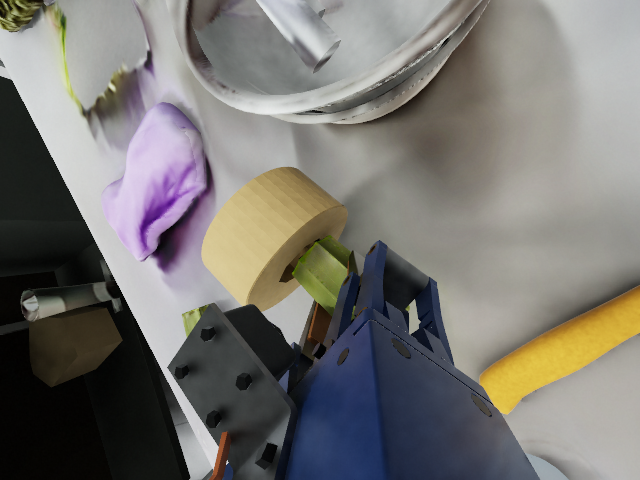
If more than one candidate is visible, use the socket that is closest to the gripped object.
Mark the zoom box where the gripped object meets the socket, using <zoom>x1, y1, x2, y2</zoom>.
<zoom>250, 190, 350, 290</zoom>
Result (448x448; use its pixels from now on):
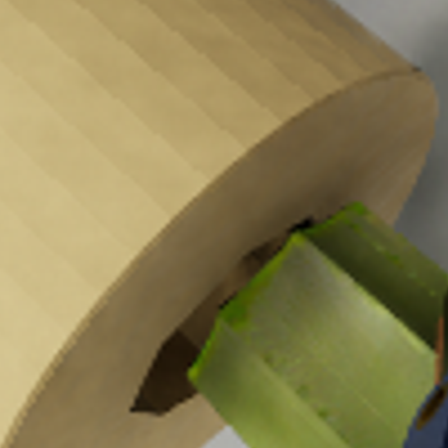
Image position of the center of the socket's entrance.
[232, 322]
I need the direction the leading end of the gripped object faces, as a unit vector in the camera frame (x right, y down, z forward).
[-0.70, -0.64, 0.32]
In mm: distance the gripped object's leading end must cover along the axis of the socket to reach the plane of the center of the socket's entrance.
3.6 mm
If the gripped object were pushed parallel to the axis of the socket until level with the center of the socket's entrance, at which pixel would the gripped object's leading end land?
[262, 281]
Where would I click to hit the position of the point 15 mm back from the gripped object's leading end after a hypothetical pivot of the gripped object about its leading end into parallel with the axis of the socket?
[348, 359]
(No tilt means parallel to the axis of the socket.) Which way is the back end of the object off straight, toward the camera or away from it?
Toward the camera, by 3°.
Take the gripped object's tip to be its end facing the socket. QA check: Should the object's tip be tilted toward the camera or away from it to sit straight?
The tip should be tilted 3° toward the camera.
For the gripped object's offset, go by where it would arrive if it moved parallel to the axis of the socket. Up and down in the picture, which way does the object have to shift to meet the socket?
Down
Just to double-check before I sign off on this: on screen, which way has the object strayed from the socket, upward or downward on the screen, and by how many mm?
Upward, 8.1 mm
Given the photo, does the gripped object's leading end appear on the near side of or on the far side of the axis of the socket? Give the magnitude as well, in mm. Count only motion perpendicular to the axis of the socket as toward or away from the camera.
Unclear from this view: probably between 9.0 mm to the near side and 2.0 mm to the far side. I'd look again from closer, or from another side.
